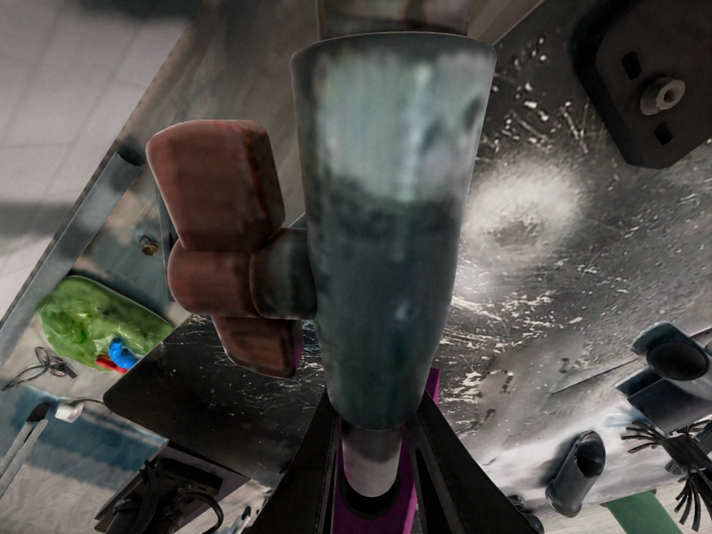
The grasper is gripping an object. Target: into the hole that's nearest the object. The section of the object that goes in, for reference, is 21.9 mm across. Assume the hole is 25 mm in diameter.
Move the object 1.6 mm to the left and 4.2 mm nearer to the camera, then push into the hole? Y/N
No. That move goes the wrong way. Swing the object's tail end 5.5° to the left and 3.0° further from the camera, pivoting on its leading end. Move the object 1.6 mm to the left and 4.2 mm further from the camera. Then guide it straight in.
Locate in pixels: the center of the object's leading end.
(370, 463)
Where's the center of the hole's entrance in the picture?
(369, 478)
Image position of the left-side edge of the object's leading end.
(343, 468)
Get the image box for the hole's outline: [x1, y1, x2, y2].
[342, 448, 396, 513]
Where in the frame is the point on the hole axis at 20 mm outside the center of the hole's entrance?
(364, 455)
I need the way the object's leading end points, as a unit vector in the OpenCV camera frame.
[0.01, 0.87, 0.50]
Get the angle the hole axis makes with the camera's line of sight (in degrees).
23.0°
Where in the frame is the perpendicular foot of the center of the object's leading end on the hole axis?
(364, 453)
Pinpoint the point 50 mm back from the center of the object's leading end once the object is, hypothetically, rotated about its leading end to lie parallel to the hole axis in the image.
(356, 381)
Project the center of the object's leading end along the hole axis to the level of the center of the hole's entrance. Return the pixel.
(374, 488)
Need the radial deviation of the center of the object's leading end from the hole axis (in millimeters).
4.5 mm
